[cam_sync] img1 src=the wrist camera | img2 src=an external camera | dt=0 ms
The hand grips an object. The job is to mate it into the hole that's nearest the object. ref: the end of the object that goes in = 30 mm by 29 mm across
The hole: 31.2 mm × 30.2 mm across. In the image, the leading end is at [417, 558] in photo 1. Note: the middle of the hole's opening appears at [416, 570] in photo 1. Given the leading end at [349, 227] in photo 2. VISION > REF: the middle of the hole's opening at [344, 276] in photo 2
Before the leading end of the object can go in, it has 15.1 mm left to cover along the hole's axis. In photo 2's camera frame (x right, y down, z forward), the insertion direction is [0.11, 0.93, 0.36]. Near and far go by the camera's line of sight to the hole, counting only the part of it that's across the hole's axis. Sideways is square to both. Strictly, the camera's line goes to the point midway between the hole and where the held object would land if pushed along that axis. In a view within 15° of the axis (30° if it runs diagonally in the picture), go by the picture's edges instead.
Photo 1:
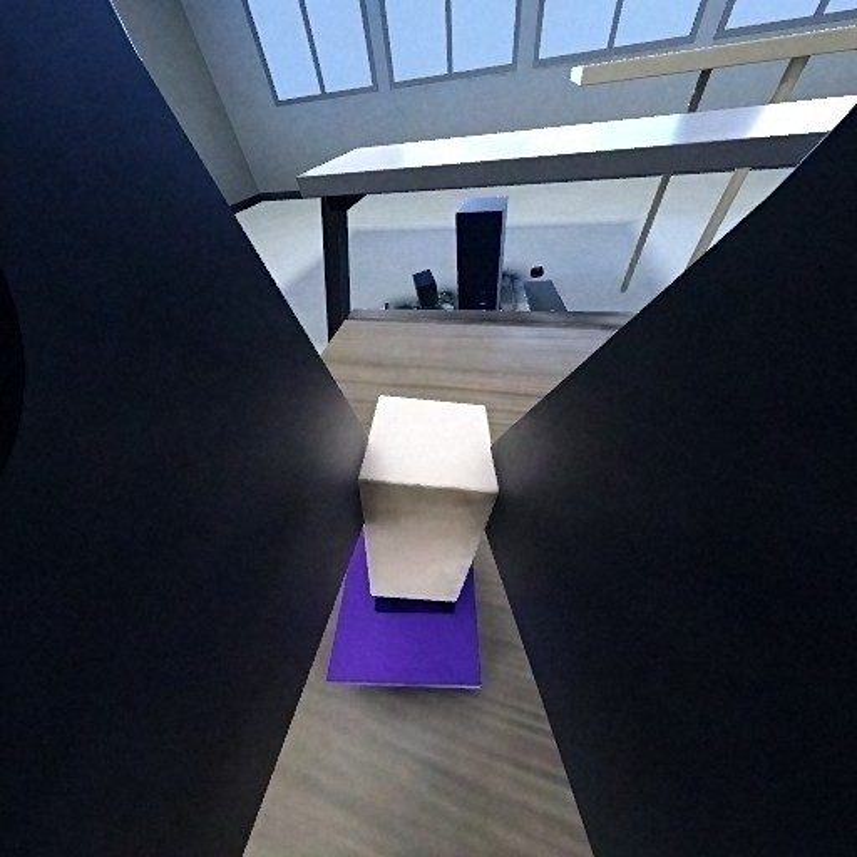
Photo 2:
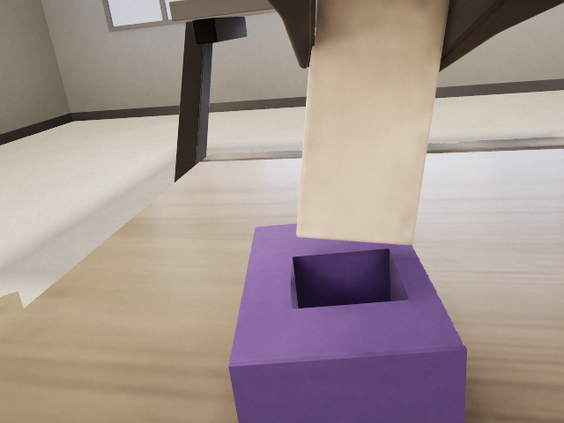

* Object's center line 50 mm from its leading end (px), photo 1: [430, 471]
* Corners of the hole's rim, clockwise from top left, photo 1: [383, 535], [452, 534], [455, 613], [373, 612]
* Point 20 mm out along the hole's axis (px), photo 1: [408, 553]
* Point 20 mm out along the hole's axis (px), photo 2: [339, 212]
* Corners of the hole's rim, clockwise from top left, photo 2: [291, 256], [389, 248], [410, 299], [290, 309]
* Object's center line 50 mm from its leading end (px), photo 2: [374, 37]
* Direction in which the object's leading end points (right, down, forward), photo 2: [-0.09, 0.96, 0.26]
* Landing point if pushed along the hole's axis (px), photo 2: [352, 275]
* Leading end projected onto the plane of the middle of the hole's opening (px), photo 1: [421, 570]
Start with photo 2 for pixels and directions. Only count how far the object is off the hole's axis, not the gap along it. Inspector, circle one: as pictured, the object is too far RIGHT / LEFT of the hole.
Right
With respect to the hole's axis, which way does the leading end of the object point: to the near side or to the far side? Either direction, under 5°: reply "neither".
Near side
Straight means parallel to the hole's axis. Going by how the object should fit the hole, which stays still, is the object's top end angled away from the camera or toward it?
The top end is angled 8 degrees away from the camera.
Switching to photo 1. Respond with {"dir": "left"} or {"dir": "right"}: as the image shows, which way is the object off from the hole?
{"dir": "right"}
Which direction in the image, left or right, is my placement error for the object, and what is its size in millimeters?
Right, 2.1 mm
